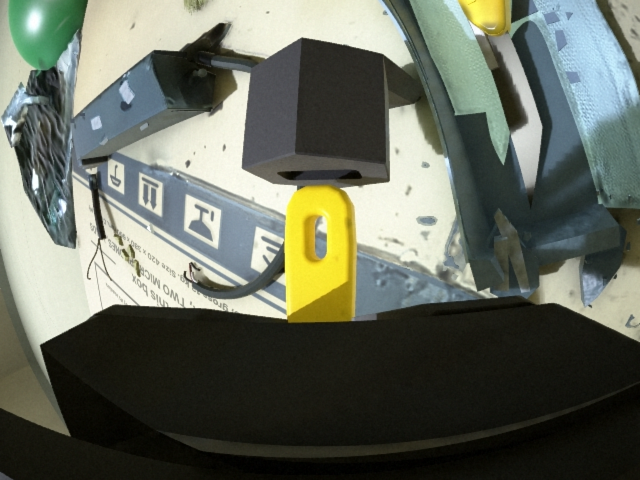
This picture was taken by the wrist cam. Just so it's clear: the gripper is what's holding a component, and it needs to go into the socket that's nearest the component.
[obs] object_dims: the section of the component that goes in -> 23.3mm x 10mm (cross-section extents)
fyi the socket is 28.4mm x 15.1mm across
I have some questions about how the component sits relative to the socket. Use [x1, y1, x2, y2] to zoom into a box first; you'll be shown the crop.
[210, 90, 430, 310]
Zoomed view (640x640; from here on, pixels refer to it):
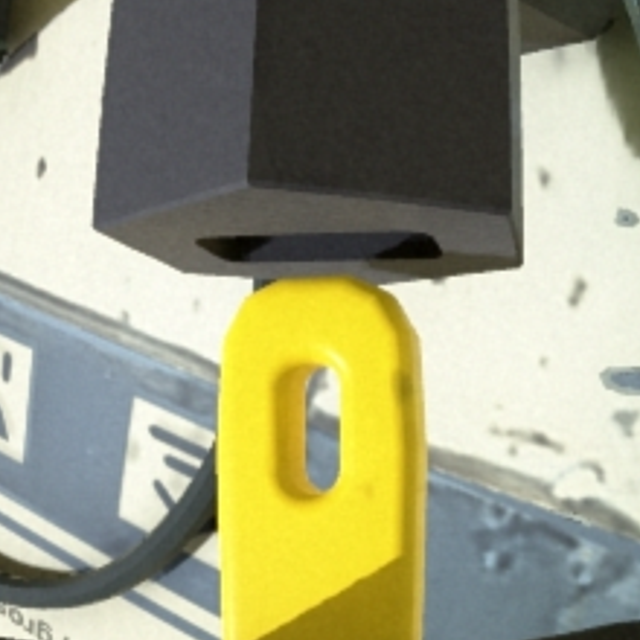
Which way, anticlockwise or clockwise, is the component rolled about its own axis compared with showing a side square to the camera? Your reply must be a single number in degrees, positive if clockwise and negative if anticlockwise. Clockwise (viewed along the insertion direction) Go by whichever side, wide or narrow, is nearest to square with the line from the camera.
-17
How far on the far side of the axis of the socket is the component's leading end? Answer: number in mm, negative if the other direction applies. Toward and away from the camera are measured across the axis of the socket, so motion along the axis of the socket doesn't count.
0.4
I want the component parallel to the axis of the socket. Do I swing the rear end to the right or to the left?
Left
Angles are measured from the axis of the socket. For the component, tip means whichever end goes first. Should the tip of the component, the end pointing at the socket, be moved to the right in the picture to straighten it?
Yes
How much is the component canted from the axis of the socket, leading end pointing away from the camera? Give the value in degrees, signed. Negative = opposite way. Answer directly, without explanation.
0
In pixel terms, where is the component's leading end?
(321, 280)
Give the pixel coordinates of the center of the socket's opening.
(320, 248)
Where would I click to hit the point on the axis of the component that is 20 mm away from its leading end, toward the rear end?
(322, 449)
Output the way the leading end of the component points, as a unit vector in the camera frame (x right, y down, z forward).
[0.00, -1.00, 0.01]
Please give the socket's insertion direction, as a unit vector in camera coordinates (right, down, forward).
[0.03, -1.00, 0.02]
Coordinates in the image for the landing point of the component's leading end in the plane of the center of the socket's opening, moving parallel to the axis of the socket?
(322, 248)
